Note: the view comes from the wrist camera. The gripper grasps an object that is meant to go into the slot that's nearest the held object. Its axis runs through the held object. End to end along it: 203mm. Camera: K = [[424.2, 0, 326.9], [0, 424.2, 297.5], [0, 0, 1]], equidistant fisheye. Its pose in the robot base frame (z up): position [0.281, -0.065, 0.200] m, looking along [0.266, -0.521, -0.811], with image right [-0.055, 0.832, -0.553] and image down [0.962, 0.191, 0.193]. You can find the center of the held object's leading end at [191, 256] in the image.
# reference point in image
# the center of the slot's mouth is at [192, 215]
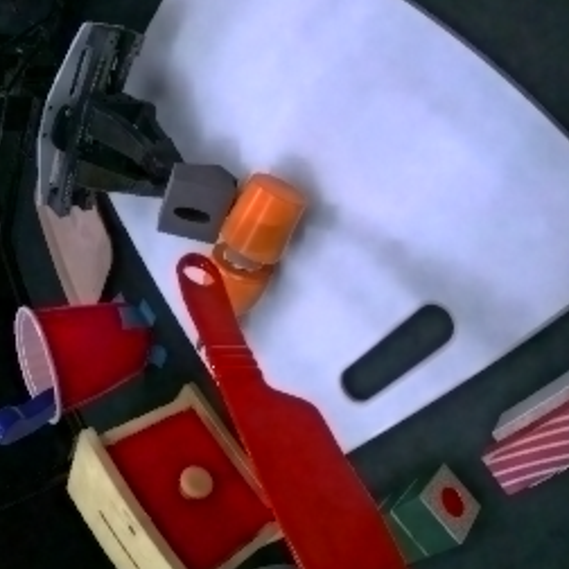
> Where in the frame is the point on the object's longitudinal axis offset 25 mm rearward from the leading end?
[205, 289]
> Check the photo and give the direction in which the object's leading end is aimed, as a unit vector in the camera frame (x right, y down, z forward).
[-0.48, -0.67, 0.57]
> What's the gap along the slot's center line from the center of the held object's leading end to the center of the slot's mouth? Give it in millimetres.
Can't tell exactly at this size: about 35 to 61 mm. A closer look would help.
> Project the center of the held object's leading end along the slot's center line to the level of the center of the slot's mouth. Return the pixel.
[190, 210]
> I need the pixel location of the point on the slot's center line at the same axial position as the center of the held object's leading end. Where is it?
[193, 262]
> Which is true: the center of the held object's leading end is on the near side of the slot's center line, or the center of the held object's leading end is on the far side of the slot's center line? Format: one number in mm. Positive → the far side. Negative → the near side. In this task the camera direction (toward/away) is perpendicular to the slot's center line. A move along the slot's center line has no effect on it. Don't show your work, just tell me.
-3.4
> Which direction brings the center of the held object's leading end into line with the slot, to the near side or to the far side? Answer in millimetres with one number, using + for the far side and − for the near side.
3.4
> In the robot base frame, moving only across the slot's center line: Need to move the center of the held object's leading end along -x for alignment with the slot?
No
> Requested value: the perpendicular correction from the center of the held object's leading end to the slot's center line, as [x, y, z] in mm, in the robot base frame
[3.1, -0.3, -2.0]
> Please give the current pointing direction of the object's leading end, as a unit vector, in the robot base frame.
[-0.46, -0.82, -0.33]
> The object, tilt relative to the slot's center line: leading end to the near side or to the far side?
Near side
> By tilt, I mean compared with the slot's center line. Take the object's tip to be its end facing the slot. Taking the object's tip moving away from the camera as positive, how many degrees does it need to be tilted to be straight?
3°
